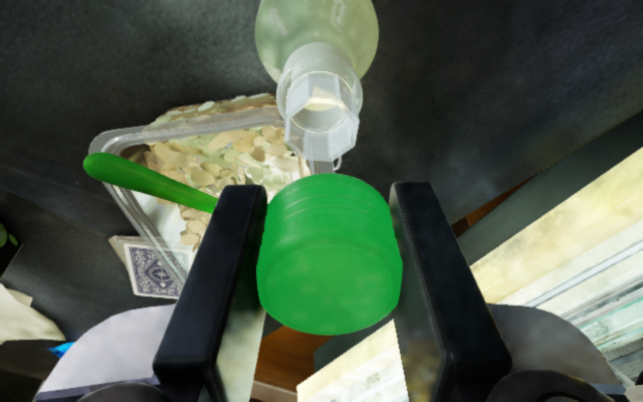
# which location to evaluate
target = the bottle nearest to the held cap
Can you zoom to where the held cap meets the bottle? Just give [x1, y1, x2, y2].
[170, 52, 520, 402]
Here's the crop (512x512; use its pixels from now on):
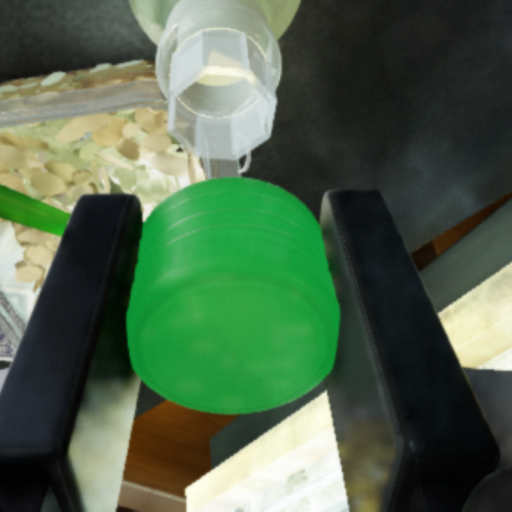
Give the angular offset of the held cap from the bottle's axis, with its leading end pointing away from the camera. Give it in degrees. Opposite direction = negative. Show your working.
If it were straight, the held cap would be seen about 47° from end-on
It's seen about 38° from end-on
Its rear end leans 47 - 38 = 9° nearer to the camera, so its leading end points further from the camera
=> 9
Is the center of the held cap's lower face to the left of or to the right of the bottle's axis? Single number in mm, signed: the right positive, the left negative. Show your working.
Leading end at (229, 250), bottle at (220, 116)
Gap along the axis ≈ 31.2 mm
Pushed straight on, it lands at (223, 124)
Its miss has a component of 2.2 px to the right
Scale that way ≈ 5.6 px/mm
Offset = 2.2 / 5.6 = 0.4 mm
=> 0.4
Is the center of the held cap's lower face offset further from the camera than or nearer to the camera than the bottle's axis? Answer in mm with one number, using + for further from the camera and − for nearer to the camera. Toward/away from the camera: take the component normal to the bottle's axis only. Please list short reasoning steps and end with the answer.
Leading end at (229, 250), bottle at (220, 116)
Gap along the axis ≈ 31.2 mm
Pushed straight on, it lands at (223, 124)
Its miss has a component of 8.1 px further from the camera
Scale that way ≈ 4.78 px/mm
Offset = 8.1 / 4.78 = 1.7 mm
=> 1.7
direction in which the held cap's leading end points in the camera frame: [-0.01, -0.57, 0.82]
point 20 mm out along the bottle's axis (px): (224, 188)
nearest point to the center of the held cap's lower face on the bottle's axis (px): (226, 242)
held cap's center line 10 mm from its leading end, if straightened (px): (232, 309)
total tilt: 9°
